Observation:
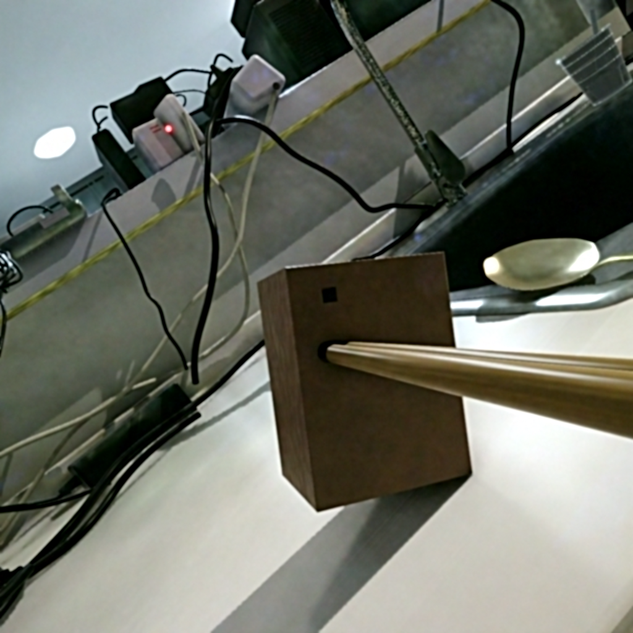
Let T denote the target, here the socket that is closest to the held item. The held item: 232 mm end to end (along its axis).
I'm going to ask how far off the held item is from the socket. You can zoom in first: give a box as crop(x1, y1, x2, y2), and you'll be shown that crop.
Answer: crop(280, 290, 400, 410)
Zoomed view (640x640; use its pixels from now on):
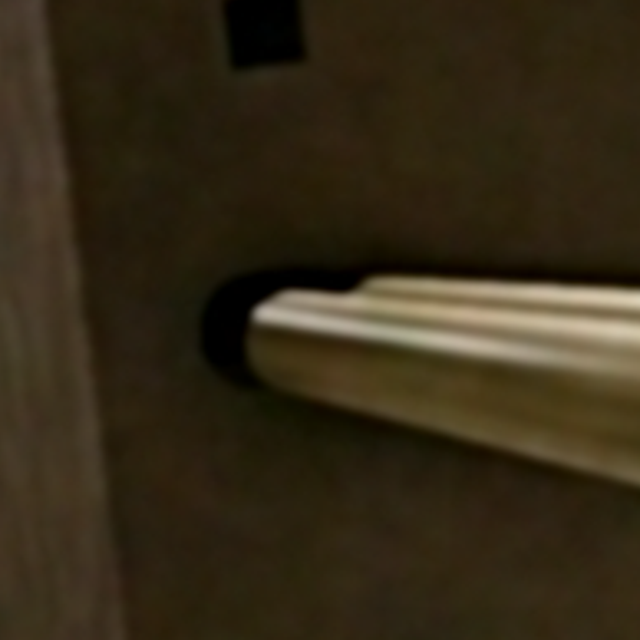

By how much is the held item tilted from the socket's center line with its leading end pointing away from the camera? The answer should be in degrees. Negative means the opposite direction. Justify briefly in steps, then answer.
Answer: If it were straight, the held item would be seen about 21° from end-on
It's seen about 20° from end-on
Its back end leans 21 - 20 = 1° nearer to the camera, so its leading end points further from the camera
So: +1

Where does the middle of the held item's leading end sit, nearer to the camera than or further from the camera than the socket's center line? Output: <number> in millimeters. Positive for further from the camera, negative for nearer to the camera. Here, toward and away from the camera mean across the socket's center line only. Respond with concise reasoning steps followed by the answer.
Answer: Leading end at (332, 333), socket at (303, 324)
Gap along the axis ≈ 2.5 mm
Pushed straight in, it lands at (316, 332)
Its miss has a component of 13.9 px further from the camera
Scale that way ≈ 17.13 px/mm
Offset = 13.9 / 17.13 = 0.8 mm
So: +0.8

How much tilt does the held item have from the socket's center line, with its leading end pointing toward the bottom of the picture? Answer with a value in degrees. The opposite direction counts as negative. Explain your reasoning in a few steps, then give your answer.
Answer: Leading end at (332, 333)
20 mm back along its center line: (480, 355)
If it were straight, that would be at (482, 345)
The difference has a component of 10.1 px toward the bottom of the picture
At about 21.3 px/mm, that's 10.1 / 21.3 = 0.5 mm
Its back end leans asin(0.5 / 20) = 1° that way, so its leading end points toward the top of the picture
So: -1

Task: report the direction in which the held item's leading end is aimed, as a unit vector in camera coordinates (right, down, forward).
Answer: [-0.30, 0.02, 0.95]

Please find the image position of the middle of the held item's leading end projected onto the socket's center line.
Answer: (319, 325)

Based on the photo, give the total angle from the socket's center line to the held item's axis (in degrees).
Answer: 1
